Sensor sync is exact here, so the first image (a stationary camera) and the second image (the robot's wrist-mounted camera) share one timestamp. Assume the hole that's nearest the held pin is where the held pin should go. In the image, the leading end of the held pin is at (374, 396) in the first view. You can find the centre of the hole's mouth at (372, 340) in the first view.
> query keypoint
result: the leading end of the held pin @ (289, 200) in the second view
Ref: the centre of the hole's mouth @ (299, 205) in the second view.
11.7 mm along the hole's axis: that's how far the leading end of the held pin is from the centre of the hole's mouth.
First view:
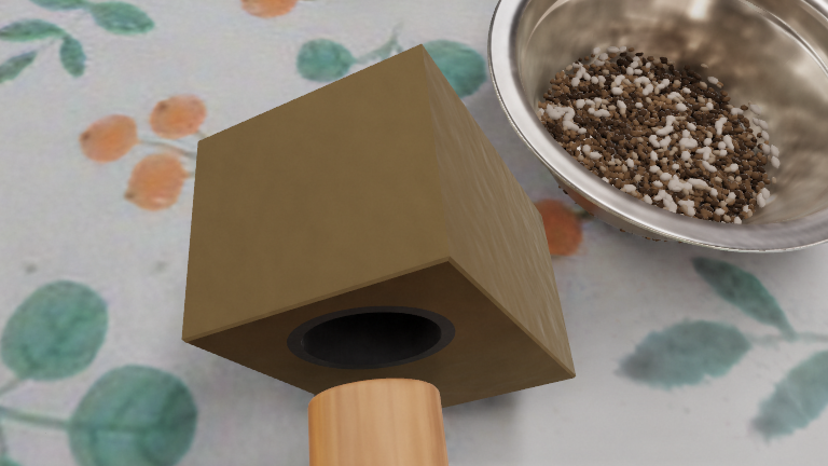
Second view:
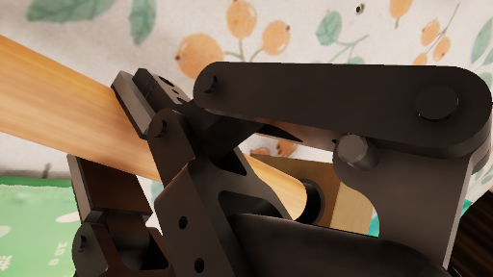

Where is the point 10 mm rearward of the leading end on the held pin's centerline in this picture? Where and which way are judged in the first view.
(378, 447)

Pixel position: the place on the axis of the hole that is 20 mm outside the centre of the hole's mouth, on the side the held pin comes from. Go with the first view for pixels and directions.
(378, 437)

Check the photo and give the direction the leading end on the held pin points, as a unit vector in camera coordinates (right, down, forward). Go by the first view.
[-0.11, -0.88, 0.46]

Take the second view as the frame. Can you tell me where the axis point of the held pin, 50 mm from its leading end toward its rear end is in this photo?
(227, 175)

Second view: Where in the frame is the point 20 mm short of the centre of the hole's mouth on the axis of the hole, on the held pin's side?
(280, 197)

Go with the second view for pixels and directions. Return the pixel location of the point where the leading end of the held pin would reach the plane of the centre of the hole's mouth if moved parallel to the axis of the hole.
(299, 204)

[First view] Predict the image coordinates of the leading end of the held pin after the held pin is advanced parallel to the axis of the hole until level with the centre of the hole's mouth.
(370, 341)

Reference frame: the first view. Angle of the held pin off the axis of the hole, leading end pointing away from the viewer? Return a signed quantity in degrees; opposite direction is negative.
-2

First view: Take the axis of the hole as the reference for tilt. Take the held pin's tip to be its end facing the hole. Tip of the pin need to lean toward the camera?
No

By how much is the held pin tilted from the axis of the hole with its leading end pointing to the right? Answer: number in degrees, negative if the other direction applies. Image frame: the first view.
-1

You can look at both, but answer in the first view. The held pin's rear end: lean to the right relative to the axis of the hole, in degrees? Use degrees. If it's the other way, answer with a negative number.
1
